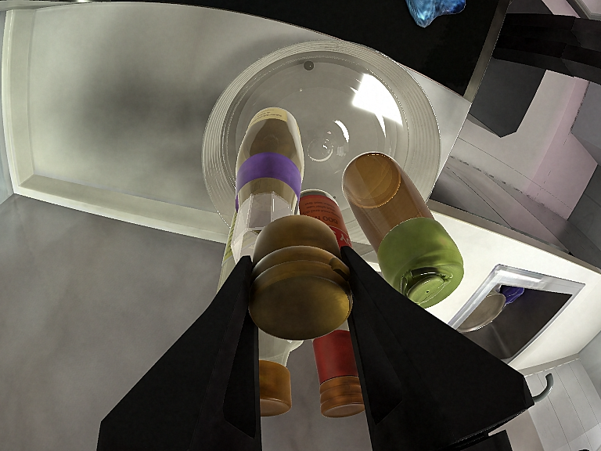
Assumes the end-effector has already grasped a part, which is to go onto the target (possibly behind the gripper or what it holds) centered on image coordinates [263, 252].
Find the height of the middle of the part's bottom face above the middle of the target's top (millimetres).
4

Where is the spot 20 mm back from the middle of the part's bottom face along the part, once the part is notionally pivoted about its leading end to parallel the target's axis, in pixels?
[298, 286]

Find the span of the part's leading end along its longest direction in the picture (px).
83

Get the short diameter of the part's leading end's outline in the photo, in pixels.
67

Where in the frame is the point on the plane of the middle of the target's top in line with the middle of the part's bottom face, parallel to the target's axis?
[295, 244]

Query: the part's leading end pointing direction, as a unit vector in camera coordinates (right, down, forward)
[-0.06, -0.53, 0.85]

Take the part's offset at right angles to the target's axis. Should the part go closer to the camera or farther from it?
Farther

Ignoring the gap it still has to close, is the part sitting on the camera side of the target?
Yes

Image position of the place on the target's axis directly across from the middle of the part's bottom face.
[263, 258]

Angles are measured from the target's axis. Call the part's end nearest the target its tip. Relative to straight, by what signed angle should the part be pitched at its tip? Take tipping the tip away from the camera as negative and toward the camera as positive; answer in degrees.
+3°

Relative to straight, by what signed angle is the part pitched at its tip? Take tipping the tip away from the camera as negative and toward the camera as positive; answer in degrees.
-3°

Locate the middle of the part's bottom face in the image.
[296, 250]

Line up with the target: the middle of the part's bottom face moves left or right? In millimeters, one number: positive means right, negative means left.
-14

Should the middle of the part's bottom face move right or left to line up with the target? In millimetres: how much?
14 mm left
